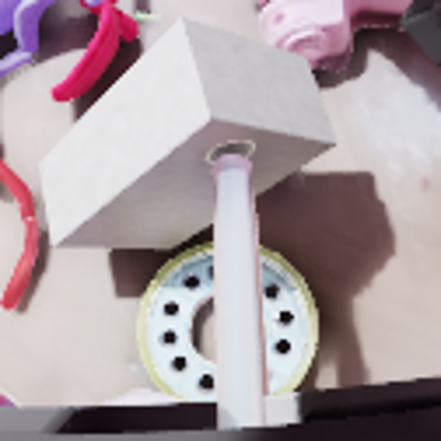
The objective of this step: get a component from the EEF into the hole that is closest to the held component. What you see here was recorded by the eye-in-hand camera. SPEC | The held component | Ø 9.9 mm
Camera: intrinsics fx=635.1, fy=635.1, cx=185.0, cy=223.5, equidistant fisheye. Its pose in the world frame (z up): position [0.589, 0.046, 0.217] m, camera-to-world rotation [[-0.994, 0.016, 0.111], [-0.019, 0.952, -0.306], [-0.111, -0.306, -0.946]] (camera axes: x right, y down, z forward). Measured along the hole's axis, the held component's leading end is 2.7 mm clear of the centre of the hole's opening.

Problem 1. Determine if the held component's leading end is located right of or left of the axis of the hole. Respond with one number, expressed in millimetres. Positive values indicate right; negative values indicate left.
-0.7
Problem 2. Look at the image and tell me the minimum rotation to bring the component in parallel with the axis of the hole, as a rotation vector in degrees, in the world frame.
[-26, -7, 10]
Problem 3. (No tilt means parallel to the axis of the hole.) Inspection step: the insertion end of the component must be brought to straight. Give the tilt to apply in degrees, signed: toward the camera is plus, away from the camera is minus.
28°
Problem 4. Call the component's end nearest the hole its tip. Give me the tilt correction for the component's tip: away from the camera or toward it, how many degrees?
Toward the camera, 28°
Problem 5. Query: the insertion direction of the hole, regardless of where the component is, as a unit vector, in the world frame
[0.25, -0.97, 0.00]
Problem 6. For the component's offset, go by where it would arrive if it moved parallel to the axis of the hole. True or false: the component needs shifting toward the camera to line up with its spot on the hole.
True
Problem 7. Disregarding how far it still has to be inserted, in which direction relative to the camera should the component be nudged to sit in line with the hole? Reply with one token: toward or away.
toward
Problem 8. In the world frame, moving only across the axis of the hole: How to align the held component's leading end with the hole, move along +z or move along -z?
+z
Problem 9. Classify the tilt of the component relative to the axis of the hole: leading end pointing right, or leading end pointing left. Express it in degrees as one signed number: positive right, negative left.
8
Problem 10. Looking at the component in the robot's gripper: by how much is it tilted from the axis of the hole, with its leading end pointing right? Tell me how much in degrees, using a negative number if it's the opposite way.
8
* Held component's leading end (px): (232, 169)
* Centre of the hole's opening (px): (230, 152)
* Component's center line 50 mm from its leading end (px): (240, 330)
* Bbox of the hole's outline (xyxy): [208, 141, 252, 163]
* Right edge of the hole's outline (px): (253, 146)
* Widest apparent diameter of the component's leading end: 39 px
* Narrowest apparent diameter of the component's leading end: 30 px
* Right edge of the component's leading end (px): (251, 165)
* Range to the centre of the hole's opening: 16.0 cm
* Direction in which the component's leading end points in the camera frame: [0.02, -0.71, 0.70]
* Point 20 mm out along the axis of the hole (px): (251, 226)
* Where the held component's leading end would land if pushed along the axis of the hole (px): (229, 159)
